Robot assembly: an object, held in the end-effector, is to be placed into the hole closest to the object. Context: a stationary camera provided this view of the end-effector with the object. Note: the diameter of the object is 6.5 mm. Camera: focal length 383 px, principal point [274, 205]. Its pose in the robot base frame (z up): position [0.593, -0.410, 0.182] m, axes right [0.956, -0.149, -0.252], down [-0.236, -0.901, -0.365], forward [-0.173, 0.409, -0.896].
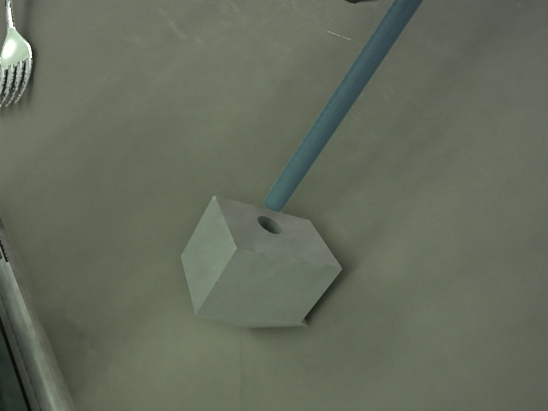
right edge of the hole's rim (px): [281, 232]
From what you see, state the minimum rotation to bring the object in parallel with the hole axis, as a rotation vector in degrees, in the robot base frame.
[2, -3, 0]
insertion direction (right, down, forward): [-0.49, 0.78, 0.39]
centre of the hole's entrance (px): [269, 225]
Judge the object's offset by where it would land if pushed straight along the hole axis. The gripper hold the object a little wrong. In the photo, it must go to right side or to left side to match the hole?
Right side
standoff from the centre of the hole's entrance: 6.1 mm
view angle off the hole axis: 64 degrees
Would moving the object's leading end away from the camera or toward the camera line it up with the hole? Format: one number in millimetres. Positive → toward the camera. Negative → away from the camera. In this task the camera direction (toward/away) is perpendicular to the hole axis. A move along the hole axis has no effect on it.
-1.3
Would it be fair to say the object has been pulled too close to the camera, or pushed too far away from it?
pulled
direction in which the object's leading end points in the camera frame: [-0.52, 0.78, 0.34]
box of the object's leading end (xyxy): [262, 201, 280, 214]
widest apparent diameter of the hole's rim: 28 px
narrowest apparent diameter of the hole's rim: 12 px
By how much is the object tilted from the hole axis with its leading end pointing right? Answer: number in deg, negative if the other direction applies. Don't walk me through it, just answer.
-1
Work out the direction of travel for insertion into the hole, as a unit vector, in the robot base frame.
[-0.72, -0.47, -0.52]
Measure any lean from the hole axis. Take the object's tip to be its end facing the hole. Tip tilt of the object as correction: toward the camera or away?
As correction, the tip should be tilted 3° away from the camera.
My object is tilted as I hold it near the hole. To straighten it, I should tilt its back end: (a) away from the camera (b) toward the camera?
b
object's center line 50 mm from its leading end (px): [367, 62]
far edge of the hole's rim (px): [272, 219]
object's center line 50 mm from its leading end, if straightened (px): [363, 59]
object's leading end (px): [271, 207]
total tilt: 4 degrees
